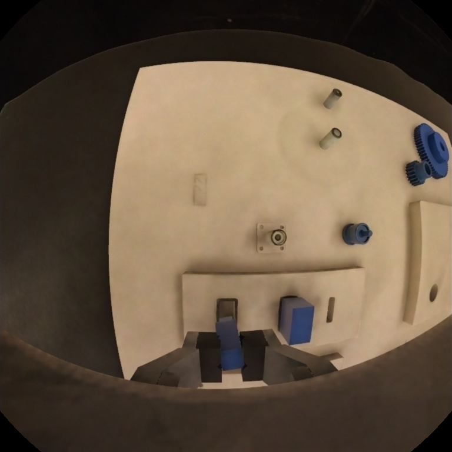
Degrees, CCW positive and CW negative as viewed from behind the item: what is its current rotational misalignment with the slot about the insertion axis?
11°
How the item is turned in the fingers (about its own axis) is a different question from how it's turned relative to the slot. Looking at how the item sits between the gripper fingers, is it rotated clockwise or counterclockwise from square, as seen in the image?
Counterclockwise
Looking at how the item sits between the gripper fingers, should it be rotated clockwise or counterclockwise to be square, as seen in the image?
Clockwise
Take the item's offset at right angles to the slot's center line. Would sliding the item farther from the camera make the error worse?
Yes
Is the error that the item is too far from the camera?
Yes
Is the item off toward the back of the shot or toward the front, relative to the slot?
Toward the back
